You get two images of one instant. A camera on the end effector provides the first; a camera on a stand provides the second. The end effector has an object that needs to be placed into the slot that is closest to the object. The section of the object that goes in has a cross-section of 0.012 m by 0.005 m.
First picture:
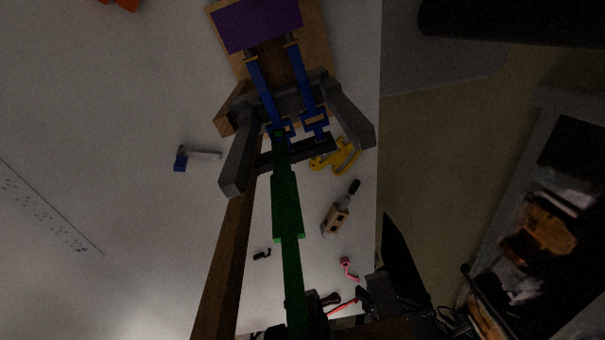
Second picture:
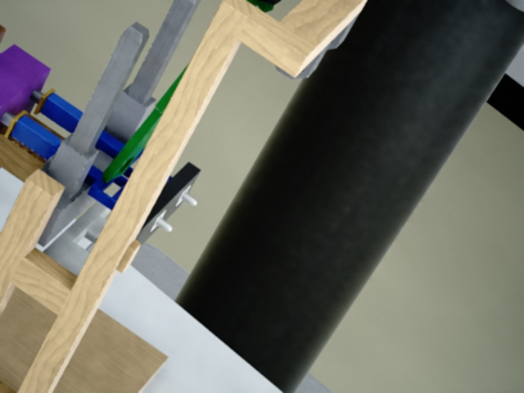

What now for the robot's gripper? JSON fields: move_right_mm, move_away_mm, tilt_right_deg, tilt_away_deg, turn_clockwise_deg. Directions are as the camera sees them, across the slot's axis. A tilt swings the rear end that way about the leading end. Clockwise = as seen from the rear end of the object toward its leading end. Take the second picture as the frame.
{"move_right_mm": 4.0, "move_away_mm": 0.3, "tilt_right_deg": -9, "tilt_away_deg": 2, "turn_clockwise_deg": -11}
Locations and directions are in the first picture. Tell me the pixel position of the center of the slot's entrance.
(281, 132)
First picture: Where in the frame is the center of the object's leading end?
(278, 129)
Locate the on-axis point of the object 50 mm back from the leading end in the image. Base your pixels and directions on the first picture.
(282, 169)
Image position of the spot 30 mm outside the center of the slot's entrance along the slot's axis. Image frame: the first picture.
(281, 148)
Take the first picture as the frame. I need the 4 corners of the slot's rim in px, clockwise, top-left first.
(269, 132), (289, 125), (292, 132), (272, 139)
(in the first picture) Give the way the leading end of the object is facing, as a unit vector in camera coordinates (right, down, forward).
[-0.14, -0.66, 0.74]
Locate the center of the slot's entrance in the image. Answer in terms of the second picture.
(114, 185)
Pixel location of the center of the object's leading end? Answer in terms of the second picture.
(108, 179)
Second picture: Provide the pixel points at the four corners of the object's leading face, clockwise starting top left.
(100, 180), (112, 174), (116, 179), (104, 184)
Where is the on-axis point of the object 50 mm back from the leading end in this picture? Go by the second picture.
(159, 114)
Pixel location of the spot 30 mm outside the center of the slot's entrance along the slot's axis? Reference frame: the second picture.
(137, 141)
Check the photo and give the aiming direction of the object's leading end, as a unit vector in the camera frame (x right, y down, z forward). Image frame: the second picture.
[-0.55, 0.62, 0.57]
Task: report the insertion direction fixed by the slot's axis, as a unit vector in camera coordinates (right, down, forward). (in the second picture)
[-0.42, 0.72, 0.56]
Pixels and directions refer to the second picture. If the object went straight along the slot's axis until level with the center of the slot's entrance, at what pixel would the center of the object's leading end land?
(106, 181)
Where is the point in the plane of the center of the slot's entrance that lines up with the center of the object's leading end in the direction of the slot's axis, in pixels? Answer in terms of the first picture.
(278, 128)
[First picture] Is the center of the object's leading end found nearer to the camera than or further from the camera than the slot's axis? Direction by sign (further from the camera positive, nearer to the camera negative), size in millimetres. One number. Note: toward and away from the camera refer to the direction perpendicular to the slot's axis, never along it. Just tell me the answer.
-3.3
